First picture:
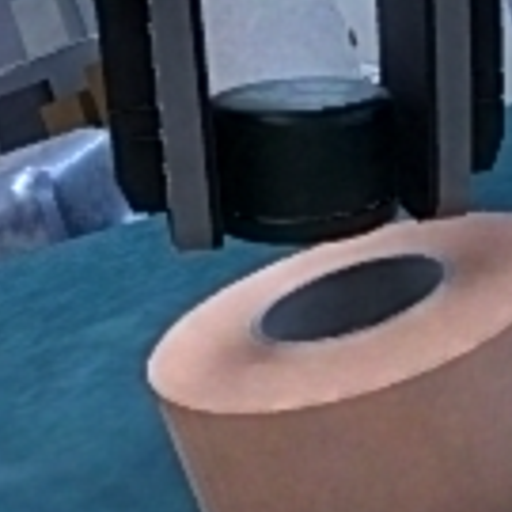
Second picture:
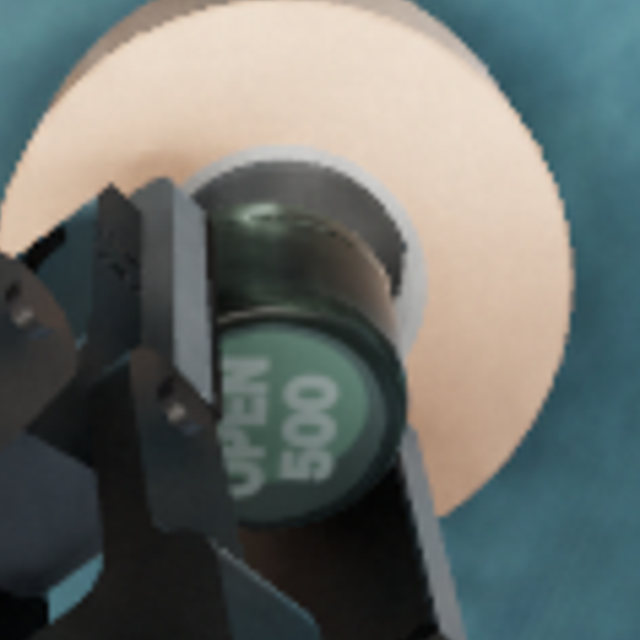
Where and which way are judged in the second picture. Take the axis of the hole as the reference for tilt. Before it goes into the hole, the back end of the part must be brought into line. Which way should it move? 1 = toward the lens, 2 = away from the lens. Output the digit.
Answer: 1

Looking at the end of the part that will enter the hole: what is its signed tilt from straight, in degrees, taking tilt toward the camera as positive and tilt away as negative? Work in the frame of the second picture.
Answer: 16°

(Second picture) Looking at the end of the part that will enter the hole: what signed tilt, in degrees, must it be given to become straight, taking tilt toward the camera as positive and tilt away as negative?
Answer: -16°

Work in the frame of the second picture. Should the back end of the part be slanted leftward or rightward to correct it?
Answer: It should be slanted leftward.

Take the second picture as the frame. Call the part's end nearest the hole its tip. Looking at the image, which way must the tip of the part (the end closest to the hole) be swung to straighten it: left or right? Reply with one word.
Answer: right

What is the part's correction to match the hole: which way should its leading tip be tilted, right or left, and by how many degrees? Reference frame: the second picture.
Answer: Right, 2 degrees

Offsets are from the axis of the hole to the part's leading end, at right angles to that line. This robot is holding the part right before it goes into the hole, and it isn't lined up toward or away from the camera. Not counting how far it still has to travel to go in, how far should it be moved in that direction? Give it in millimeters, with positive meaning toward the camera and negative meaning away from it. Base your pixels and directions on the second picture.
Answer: -2 mm

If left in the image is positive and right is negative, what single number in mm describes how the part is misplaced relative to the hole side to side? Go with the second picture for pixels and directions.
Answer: +3 mm
